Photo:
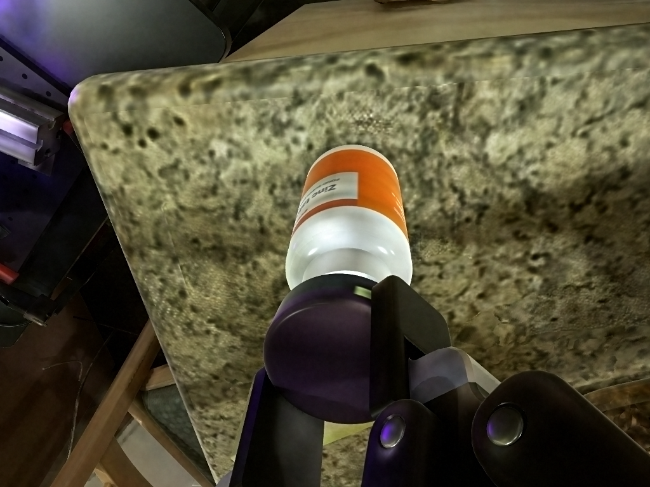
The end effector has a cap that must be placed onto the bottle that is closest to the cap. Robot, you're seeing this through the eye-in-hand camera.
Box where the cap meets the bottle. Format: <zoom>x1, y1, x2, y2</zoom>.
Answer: <zoom>190, 120, 500, 430</zoom>
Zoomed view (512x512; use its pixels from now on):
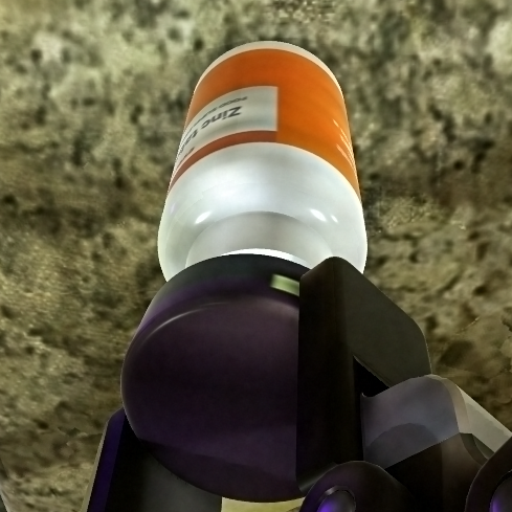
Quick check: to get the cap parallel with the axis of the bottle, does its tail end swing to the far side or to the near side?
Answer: far side
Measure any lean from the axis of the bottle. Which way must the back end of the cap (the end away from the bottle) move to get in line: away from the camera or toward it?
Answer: Away from the camera
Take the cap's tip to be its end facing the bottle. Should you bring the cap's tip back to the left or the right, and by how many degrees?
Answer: The left, 7°
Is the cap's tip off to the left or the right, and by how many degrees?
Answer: The right, 7°
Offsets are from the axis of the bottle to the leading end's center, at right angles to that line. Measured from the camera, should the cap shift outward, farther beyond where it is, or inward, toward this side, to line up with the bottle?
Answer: Outward
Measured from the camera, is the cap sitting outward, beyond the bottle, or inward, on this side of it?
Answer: Inward
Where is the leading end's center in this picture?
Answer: [255, 355]
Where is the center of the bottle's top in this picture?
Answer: [258, 313]
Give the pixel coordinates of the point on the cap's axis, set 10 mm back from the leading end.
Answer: [246, 394]
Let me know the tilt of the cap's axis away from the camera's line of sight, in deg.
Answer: 37°
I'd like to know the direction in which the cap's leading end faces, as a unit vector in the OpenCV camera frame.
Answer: [0.18, -0.42, 0.89]
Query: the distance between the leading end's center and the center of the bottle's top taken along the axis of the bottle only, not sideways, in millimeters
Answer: 29.7 mm
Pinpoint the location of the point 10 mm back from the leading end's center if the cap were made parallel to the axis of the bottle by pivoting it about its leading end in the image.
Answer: [253, 401]
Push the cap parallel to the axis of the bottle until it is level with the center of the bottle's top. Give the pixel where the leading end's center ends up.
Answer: [260, 251]
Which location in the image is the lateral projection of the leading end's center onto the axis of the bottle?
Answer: [253, 422]
